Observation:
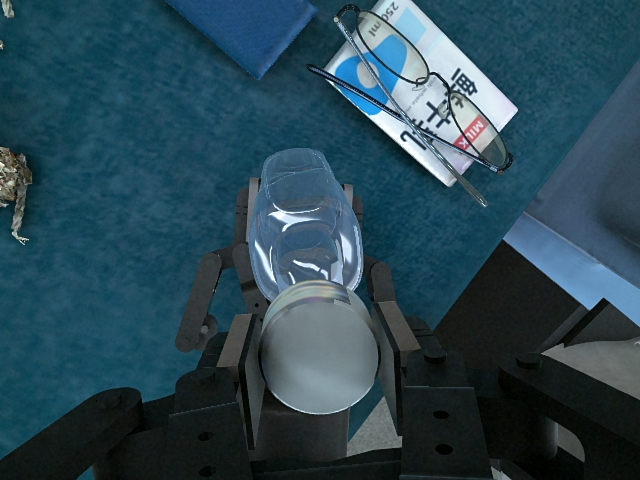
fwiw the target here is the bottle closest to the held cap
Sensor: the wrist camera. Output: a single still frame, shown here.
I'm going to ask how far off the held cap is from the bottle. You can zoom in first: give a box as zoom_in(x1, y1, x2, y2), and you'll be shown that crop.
zoom_in(170, 210, 430, 470)
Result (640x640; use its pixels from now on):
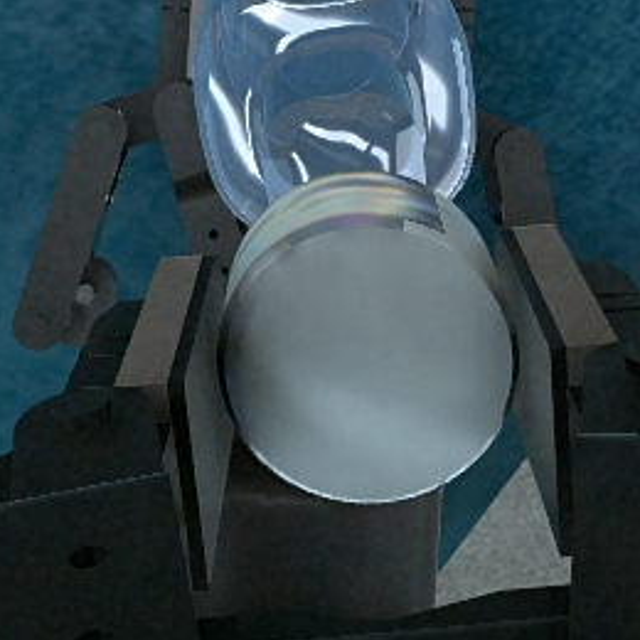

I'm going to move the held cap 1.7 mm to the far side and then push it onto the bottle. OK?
No. Swing the held cap's rear end 7° to the far side, pivoting on its leading end. Then make that move, and slide it straight on.

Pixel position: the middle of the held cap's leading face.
(363, 302)

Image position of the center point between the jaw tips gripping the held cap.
(365, 335)

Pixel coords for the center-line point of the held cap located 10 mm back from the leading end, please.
(367, 336)

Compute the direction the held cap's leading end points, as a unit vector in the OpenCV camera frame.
[-0.04, -0.22, 0.97]

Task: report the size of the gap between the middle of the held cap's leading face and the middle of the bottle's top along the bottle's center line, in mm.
44.4

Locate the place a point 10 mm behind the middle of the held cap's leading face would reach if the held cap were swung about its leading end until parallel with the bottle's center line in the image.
(369, 345)
